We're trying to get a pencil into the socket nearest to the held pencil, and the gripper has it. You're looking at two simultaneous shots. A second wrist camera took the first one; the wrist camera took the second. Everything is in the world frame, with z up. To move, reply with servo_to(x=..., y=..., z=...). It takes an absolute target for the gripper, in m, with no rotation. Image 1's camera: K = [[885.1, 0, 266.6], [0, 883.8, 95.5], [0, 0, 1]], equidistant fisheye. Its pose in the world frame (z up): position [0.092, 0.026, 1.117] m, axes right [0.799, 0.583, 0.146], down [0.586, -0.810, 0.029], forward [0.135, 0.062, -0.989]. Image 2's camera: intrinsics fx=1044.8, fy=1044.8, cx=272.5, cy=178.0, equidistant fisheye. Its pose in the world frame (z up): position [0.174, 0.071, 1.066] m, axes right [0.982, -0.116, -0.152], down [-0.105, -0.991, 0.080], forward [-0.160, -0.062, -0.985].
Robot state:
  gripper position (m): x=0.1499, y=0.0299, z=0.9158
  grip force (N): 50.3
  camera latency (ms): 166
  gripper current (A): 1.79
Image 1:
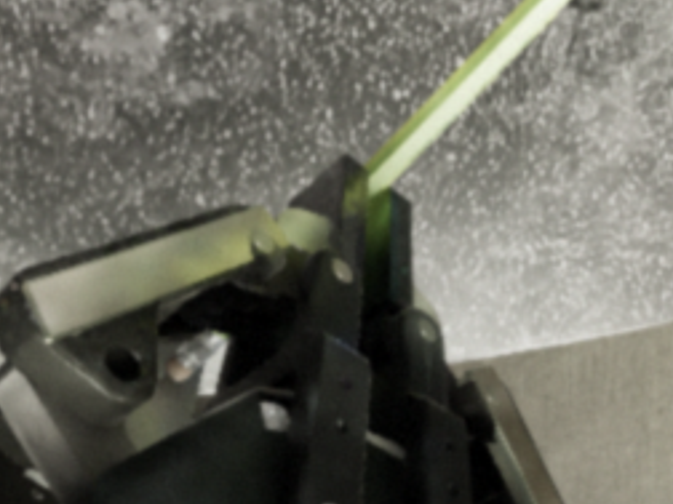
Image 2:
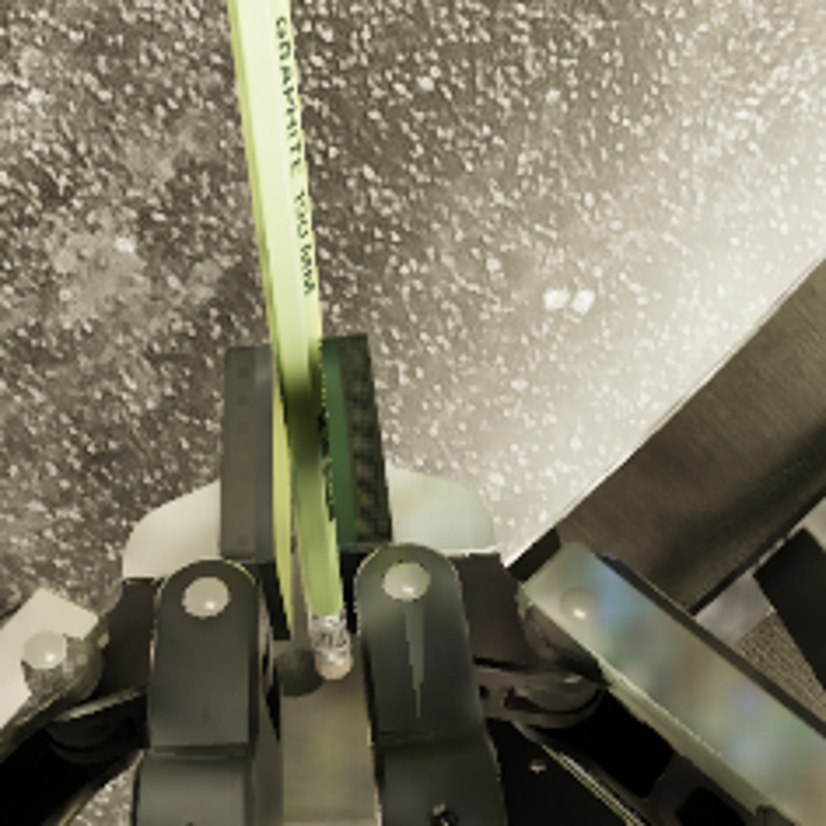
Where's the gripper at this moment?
x=0.1499, y=0.0299, z=0.9158

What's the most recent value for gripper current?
1.79 A

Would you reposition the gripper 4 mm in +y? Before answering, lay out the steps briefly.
Now at x=0.1499, y=0.0299, z=0.9158
Move by x=0.0000, y=0.0040, z=0.0000
x: 0.1499 + 0.0000 = 0.1499
y: 0.0299 + 0.0040 = 0.0339
z: 0.9158 + 0.0000 = 0.9158
So: servo_to(x=0.1499, y=0.0339, z=0.9158)
